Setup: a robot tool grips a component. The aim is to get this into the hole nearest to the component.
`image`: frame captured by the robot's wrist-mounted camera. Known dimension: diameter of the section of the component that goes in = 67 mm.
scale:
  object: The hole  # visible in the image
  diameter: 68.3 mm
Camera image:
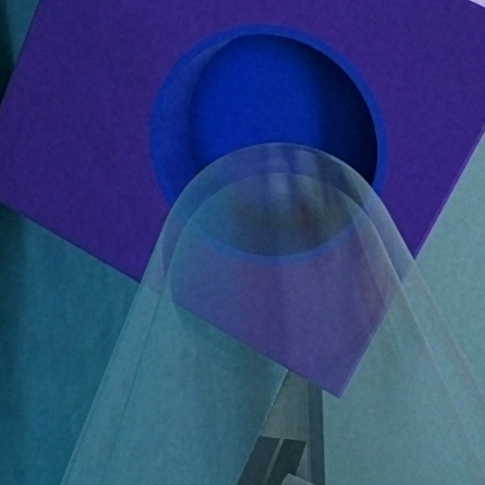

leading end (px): (278, 256)
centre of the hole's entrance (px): (263, 147)
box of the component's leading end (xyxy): [161, 142, 394, 366]
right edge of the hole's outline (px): (377, 154)
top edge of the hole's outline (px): (263, 34)
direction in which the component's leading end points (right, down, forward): [-0.01, -0.11, 0.99]
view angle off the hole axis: 21°
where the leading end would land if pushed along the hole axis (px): (290, 237)

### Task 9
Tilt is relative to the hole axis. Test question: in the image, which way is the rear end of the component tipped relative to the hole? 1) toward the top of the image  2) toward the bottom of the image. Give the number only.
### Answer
1

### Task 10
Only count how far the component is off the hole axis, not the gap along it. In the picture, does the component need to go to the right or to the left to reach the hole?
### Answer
It needs to go to the left.

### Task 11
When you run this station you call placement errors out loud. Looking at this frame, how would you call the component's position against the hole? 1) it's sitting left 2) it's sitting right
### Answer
2

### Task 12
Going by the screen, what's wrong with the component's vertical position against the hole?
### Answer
It's low

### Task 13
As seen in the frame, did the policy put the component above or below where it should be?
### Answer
Below

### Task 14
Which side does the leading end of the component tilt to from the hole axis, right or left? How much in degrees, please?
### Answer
left, 15°

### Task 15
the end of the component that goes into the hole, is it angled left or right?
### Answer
left
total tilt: 15°
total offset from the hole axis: 29 mm
